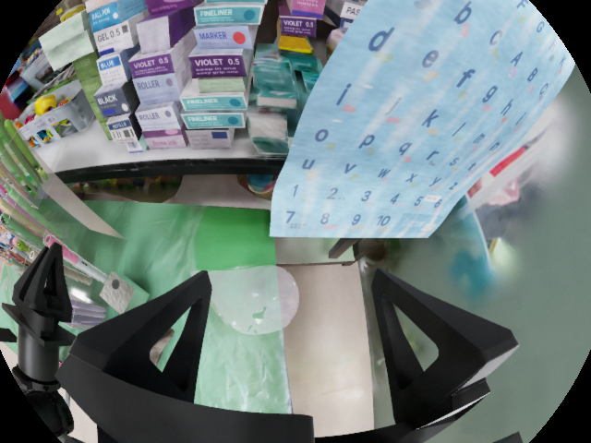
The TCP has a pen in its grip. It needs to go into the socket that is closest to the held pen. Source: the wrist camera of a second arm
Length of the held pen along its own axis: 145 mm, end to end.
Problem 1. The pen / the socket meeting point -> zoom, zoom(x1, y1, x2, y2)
zoom(50, 230, 150, 330)
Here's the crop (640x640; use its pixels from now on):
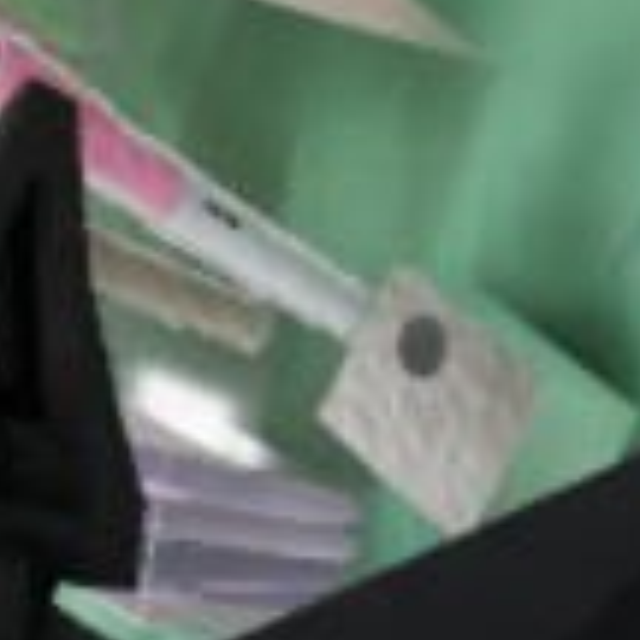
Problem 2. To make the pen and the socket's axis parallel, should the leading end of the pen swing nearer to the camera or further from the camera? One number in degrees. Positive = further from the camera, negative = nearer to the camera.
-2
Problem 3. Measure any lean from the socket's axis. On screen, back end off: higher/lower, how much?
Higher, 5°
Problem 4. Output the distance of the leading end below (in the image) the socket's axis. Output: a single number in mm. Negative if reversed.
-1.7
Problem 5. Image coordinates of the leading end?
[354, 313]
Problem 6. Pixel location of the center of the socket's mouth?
[422, 346]
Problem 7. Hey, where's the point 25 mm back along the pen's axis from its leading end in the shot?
[300, 280]
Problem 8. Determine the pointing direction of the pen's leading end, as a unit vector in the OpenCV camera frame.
[-0.20, 0.50, 0.84]
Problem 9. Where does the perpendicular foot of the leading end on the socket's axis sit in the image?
[354, 320]
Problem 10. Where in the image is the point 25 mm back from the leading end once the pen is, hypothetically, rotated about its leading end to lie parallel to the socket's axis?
[294, 288]
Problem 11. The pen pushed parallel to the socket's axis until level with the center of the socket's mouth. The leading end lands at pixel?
[421, 339]
